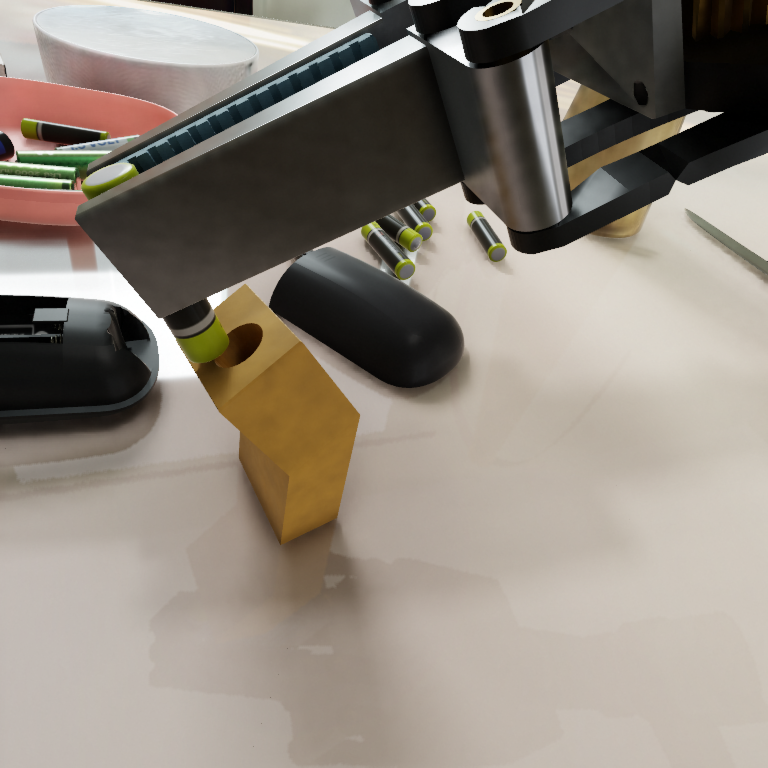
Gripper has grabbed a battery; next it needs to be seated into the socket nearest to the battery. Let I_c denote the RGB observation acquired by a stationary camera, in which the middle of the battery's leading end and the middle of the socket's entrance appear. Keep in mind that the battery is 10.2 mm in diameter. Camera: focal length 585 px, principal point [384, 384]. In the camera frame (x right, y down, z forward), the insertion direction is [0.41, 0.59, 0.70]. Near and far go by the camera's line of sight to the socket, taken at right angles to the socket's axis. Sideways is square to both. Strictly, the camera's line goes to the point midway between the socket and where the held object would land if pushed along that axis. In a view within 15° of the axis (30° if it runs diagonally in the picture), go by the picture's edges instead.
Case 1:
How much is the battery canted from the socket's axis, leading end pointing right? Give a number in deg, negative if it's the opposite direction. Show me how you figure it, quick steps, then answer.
Leading end at [211, 352]
30 mm back along its center line: [146, 242]
If it were straight, that would be at [117, 257]
The difference has a component of 31.8 px right
At about 5.14 px/mm, that's 31.8 / 5.14 = 6.2 mm
Its tail end leans asin(6.2 / 30) = 12° that way, so its leading end points left
Final answer: -12

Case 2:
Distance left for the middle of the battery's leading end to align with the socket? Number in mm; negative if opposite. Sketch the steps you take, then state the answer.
Leading end at [211, 352], socket at [238, 344]
Gap along the axis ≈ 1.0 mm
Pushed straight in, it lands at [213, 355]
Its miss has a component of 24.9 px left
Scale that way ≈ 4.35 px/mm
Offset = 24.9 / 4.35 = 5.7 mm
Final answer: -5.7

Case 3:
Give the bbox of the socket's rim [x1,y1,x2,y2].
[214, 323, 262, 367]

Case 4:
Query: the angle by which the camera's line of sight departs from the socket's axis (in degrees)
57°

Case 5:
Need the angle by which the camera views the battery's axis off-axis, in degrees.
56°

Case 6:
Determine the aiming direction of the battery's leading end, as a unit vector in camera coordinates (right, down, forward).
[0.23, 0.69, 0.69]
